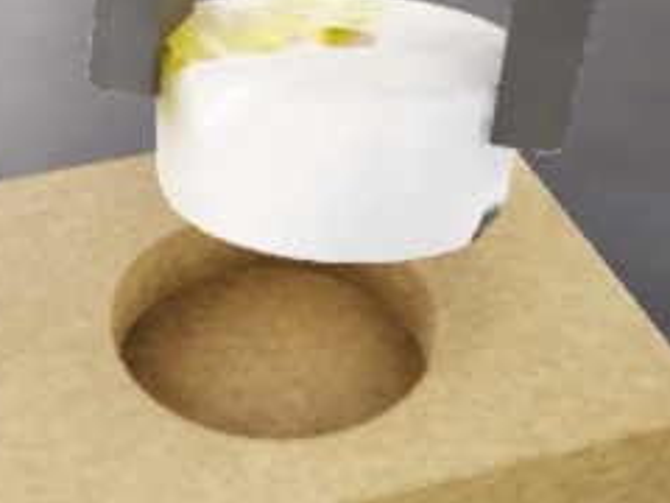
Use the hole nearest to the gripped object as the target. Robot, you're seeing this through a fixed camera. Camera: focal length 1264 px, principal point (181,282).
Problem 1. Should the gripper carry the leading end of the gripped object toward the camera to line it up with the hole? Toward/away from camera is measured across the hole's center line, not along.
yes

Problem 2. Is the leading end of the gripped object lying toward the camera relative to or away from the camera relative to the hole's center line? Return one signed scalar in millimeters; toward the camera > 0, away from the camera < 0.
-2.3

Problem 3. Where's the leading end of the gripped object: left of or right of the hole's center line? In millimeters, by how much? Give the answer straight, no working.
right, 6.0 mm

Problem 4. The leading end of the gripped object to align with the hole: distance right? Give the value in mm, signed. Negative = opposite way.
-6.0

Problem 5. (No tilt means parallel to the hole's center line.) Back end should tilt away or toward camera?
toward

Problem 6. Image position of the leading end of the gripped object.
(327,185)

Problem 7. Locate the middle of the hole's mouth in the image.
(272,313)

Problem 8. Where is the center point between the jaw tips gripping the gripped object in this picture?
(325,102)

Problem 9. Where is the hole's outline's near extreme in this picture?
(262,440)

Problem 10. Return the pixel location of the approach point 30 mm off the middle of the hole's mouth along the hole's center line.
(279,122)

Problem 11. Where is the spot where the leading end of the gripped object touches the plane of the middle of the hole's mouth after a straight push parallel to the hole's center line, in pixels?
(319,304)

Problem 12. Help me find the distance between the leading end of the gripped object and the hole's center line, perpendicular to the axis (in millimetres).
6.4 mm
